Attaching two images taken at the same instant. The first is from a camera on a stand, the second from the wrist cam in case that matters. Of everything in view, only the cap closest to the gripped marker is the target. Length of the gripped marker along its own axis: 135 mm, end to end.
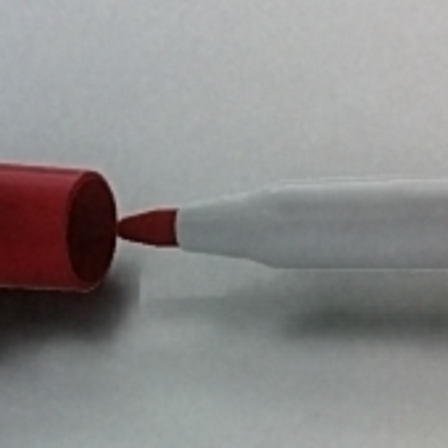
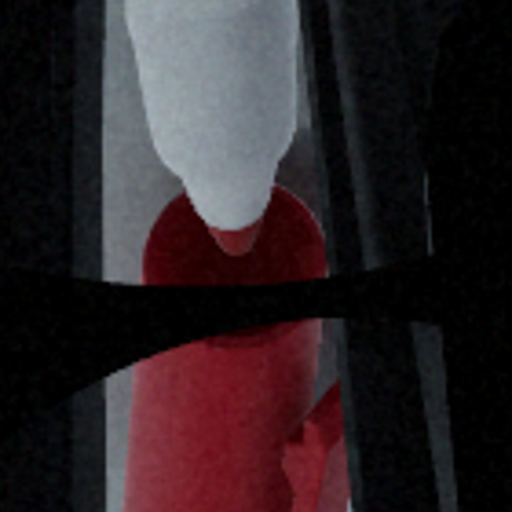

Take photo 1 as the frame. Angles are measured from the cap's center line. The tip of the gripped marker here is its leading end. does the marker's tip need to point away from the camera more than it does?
yes

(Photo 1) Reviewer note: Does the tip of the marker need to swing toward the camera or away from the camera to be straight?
The tip needs to swing 3° away from the camera.

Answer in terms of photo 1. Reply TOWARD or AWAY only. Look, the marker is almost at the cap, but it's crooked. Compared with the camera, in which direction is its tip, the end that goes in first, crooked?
TOWARD

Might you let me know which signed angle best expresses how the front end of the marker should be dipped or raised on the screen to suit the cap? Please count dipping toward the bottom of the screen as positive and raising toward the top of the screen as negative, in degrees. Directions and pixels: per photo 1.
-5°
